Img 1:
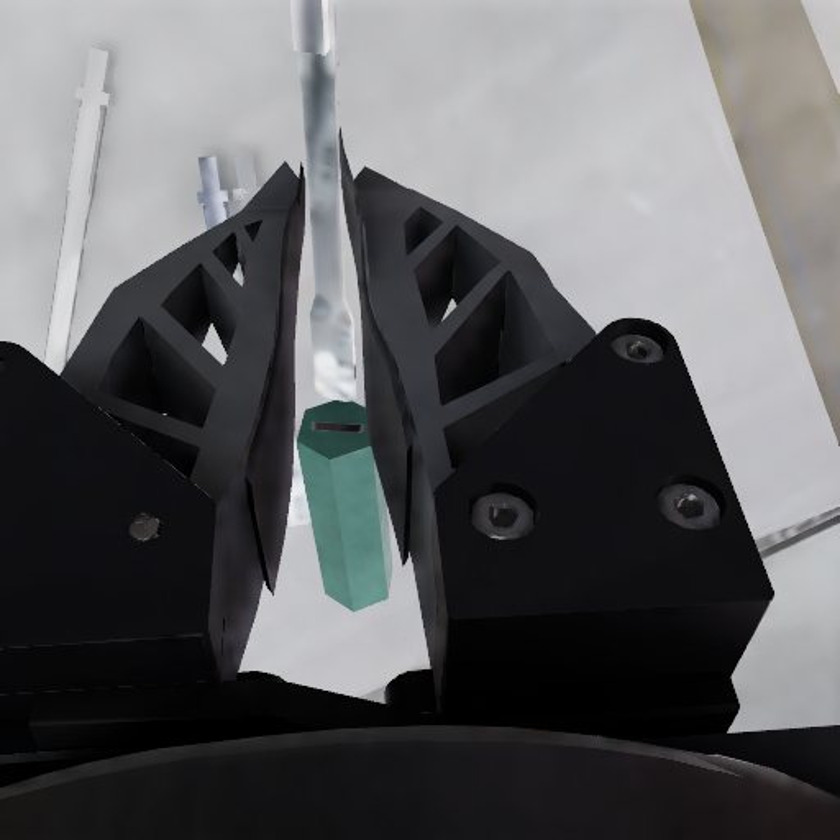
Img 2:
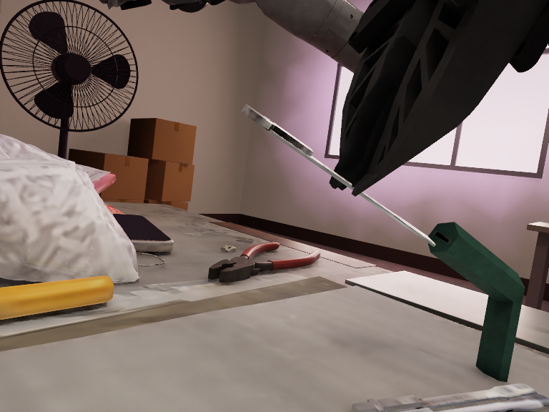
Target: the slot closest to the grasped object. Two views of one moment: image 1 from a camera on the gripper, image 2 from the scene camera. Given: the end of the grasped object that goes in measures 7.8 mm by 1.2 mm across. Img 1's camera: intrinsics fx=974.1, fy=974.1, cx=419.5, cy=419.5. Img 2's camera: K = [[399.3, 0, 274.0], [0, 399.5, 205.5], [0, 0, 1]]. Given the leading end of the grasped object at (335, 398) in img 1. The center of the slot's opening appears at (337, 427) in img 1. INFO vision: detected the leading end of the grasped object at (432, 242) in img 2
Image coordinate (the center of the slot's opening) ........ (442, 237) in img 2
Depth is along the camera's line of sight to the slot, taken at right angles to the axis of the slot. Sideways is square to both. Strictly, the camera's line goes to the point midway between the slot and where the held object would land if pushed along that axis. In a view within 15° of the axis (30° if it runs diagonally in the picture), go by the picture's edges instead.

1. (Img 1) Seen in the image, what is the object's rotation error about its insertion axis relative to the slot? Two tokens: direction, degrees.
clockwise 10
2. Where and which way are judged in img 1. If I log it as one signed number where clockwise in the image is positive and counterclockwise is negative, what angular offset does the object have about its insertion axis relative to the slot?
10°
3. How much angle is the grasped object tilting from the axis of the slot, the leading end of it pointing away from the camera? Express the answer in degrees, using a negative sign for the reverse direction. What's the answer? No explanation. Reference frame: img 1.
-1
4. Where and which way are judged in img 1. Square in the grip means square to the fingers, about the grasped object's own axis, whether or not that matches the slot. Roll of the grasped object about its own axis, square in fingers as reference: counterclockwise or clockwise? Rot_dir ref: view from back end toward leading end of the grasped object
clockwise
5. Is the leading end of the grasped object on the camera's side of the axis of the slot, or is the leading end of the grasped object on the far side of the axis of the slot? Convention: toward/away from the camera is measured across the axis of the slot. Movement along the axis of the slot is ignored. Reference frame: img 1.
far side
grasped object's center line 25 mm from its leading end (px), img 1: (329, 290)
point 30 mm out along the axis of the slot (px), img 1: (319, 300)
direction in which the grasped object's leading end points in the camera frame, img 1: [-0.02, 0.70, 0.71]
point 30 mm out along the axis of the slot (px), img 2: (395, 200)
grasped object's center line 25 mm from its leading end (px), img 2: (389, 213)
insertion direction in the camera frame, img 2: [0.77, 0.50, 0.39]
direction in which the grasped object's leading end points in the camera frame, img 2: [0.80, 0.49, 0.34]
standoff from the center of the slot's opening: 3 mm
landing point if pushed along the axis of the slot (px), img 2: (436, 245)
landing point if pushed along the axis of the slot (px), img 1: (337, 410)
